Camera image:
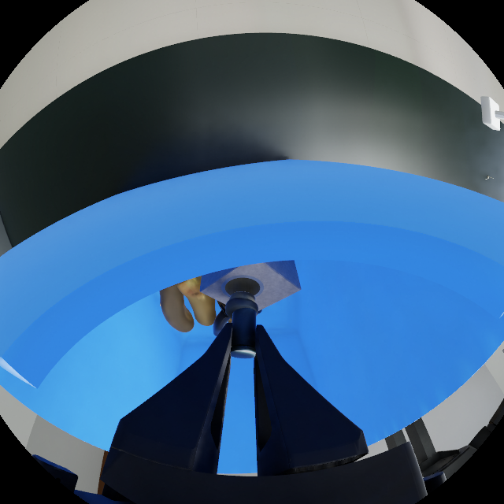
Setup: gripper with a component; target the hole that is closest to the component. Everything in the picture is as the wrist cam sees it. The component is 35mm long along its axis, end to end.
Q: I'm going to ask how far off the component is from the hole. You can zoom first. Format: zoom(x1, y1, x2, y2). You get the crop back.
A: zoom(180, 250, 300, 370)
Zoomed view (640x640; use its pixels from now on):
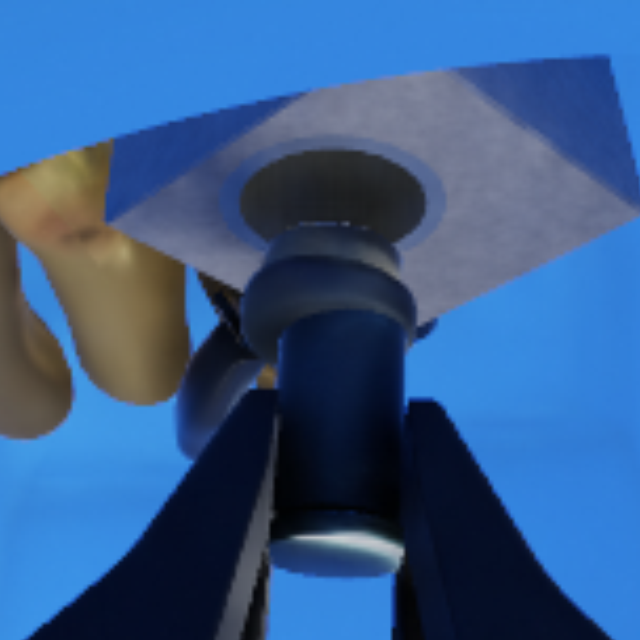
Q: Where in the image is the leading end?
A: (333, 251)
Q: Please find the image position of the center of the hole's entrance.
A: (332, 207)
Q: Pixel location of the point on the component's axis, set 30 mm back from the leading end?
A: (316, 511)
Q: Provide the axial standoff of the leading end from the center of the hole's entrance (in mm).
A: 6 mm
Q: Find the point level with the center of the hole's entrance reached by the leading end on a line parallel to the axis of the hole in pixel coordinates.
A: (332, 205)
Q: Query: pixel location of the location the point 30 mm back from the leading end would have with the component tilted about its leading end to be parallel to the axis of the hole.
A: (342, 511)
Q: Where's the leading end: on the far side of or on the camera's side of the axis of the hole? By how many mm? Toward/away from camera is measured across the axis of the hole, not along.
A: 0 mm
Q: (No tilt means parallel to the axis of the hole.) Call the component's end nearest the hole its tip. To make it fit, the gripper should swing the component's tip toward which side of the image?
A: Left
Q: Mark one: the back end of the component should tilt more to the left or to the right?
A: right
